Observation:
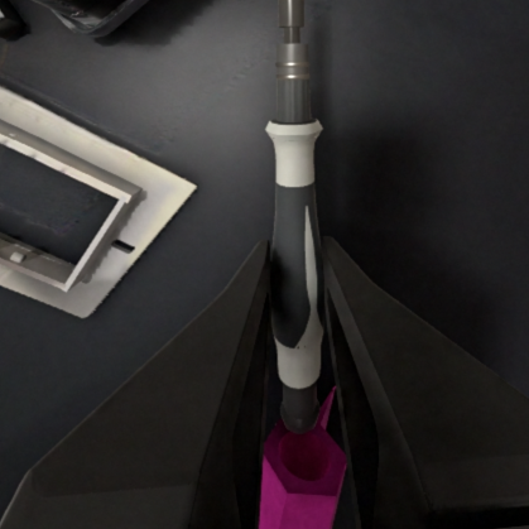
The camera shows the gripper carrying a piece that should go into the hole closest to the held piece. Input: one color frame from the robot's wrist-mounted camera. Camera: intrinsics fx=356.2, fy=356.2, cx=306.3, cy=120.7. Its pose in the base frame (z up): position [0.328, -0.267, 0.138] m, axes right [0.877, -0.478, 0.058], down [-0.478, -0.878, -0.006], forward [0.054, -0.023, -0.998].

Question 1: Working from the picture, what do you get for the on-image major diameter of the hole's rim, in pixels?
58

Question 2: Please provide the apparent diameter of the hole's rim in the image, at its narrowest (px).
45

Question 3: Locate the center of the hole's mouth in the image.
[304, 453]

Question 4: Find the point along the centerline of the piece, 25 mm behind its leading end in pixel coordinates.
[298, 352]

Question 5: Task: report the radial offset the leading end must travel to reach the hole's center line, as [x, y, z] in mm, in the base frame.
[1.9, -1.7, 7.3]

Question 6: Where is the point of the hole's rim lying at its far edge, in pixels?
[309, 432]

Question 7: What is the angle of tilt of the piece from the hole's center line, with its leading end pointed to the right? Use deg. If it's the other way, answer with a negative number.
+11

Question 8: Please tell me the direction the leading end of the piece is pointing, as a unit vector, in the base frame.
[-0.45, -0.87, -0.20]

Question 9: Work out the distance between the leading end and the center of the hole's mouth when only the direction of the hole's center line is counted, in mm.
6

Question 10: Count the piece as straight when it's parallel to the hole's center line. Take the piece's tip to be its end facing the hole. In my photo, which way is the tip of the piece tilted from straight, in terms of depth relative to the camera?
Away from the camera

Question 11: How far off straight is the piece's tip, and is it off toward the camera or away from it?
15°, away from the camera

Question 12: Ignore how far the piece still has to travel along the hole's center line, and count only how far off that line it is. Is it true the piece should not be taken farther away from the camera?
Yes

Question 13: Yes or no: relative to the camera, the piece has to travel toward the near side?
Yes

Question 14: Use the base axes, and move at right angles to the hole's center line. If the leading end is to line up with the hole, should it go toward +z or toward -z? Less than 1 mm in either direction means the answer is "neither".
+z

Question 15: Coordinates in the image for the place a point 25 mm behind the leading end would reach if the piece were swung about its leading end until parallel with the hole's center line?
[317, 342]

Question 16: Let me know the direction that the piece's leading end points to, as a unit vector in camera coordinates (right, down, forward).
[0.02, 0.98, 0.19]

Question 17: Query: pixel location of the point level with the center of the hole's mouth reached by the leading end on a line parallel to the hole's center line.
[296, 432]

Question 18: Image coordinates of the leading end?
[300, 415]
